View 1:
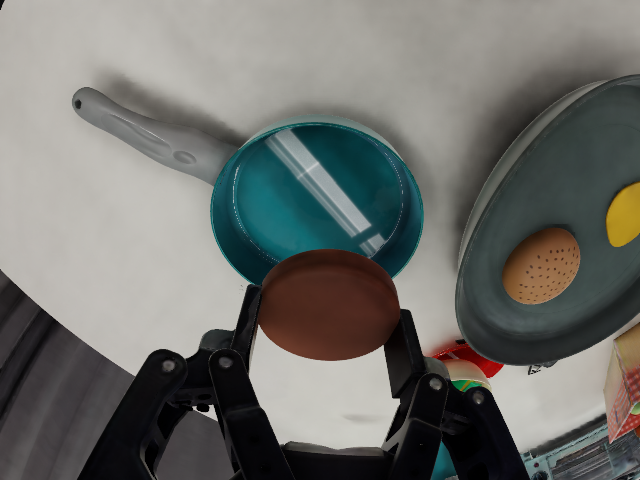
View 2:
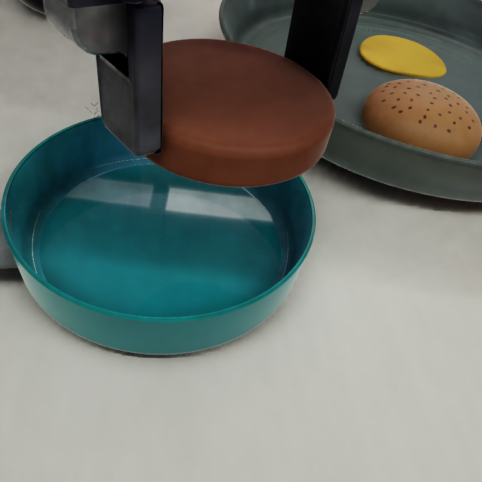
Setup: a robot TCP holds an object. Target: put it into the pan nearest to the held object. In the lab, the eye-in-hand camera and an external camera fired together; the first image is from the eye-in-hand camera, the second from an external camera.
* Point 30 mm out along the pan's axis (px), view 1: (312, 267)
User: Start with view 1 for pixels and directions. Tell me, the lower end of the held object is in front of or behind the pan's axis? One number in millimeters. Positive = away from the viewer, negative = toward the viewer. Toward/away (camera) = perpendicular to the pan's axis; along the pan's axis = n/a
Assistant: 15.8
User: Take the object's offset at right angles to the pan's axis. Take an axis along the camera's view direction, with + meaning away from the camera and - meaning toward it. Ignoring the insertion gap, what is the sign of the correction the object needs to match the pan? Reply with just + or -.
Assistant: -
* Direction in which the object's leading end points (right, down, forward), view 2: [-0.15, 0.68, 0.72]
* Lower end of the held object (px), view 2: (224, 123)
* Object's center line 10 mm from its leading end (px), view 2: (228, 95)
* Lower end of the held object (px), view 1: (329, 301)
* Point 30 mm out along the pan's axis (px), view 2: (170, 124)
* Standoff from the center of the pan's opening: 35.2 mm
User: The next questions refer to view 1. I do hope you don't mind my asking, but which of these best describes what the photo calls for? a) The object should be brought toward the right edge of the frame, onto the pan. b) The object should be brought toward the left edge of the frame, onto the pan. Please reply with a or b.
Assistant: b
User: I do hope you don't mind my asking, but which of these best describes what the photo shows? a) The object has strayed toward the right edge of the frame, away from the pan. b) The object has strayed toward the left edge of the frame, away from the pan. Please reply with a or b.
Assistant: a
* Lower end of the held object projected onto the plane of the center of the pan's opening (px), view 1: (330, 254)
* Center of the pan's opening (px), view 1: (315, 229)
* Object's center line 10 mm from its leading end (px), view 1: (329, 317)
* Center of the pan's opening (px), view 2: (167, 193)
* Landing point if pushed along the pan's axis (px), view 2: (213, 205)
